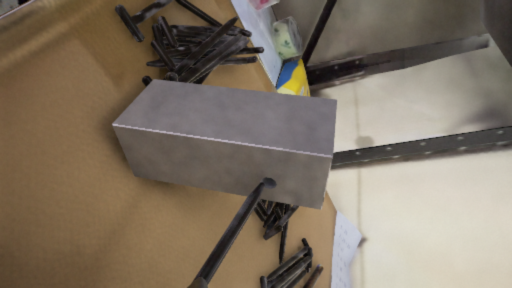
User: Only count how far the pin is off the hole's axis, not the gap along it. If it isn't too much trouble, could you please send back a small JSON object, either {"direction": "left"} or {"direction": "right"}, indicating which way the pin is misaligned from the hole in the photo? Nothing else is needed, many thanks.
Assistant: {"direction": "left"}
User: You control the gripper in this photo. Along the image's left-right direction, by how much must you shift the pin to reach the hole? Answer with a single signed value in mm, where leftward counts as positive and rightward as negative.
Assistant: -2.2 mm
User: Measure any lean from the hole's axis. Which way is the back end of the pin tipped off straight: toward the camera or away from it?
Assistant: The back end is tipped away from the camera.
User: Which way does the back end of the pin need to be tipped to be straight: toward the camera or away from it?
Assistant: The back end needs to be tipped toward the camera.
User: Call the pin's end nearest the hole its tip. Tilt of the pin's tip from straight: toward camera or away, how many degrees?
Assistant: Toward, 9°
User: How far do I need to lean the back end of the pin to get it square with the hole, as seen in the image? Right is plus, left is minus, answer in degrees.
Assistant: 14°
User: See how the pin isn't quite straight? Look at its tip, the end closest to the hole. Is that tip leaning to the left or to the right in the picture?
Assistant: Right
